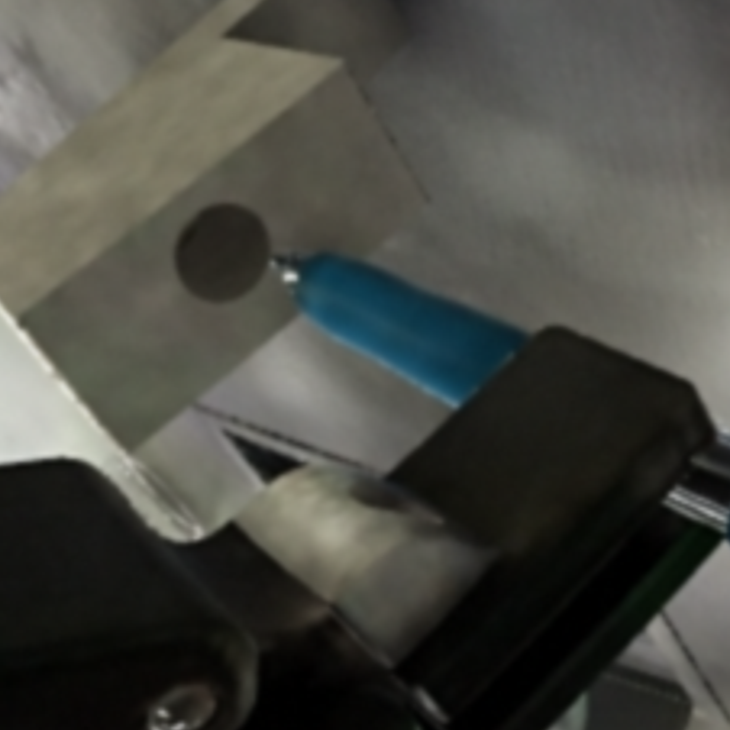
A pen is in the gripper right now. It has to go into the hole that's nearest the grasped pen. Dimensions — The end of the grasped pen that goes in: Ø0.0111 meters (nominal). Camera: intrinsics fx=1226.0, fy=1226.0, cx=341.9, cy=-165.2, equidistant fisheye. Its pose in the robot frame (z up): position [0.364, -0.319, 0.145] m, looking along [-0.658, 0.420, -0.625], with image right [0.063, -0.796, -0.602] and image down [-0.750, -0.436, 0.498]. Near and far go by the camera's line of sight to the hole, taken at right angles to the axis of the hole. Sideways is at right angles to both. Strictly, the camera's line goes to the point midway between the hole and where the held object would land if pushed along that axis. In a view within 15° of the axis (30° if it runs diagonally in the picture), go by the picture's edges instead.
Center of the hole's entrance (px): (223, 253)
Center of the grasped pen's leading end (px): (277, 260)
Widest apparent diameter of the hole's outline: 102 px
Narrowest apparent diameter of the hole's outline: 92 px
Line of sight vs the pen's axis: 35.0°
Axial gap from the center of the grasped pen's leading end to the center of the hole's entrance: 0.5 cm
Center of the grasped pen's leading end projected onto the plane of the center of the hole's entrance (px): (262, 252)
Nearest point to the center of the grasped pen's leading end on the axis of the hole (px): (238, 261)
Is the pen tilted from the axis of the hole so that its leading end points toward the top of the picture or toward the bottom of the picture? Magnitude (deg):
0.5° up
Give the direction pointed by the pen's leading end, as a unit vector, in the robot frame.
[-0.60, 0.78, -0.19]
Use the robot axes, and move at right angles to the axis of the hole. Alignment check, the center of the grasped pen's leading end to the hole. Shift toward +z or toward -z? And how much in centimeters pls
0.5 cm +z
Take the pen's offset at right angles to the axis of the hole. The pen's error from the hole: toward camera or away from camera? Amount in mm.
Away from camera, 5 mm.
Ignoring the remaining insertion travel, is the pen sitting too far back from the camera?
Yes.
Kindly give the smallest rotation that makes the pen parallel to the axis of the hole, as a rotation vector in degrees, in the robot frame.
[-2, 0, 5]
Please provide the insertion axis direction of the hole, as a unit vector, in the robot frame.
[-0.66, 0.72, -0.22]
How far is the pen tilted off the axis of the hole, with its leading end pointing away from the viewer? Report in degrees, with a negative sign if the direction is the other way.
-5.4
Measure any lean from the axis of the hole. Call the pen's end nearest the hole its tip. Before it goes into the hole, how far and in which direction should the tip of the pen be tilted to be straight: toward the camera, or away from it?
5.4° away from the camera
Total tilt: 5.4°
